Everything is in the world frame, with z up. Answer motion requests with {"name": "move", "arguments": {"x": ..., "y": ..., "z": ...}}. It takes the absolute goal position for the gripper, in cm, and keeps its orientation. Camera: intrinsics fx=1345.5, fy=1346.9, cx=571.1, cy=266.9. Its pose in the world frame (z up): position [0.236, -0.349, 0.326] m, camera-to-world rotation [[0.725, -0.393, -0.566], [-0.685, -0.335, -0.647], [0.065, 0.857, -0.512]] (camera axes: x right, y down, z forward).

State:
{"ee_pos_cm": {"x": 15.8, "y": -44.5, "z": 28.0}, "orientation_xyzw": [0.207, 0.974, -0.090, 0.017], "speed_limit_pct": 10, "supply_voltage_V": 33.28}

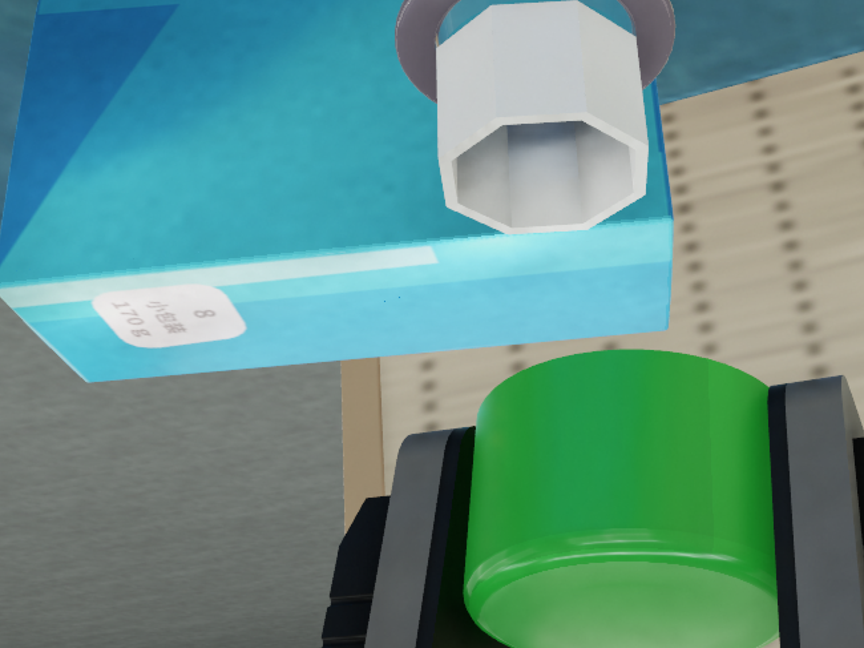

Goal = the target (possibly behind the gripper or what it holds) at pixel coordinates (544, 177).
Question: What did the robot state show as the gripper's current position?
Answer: {"x": 15.8, "y": -44.5, "z": 28.0}
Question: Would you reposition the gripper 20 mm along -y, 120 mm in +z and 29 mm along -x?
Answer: {"name": "move", "arguments": {"x": 12.9, "y": -46.5, "z": 40.0}}
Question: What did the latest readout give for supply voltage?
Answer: 33.28 V
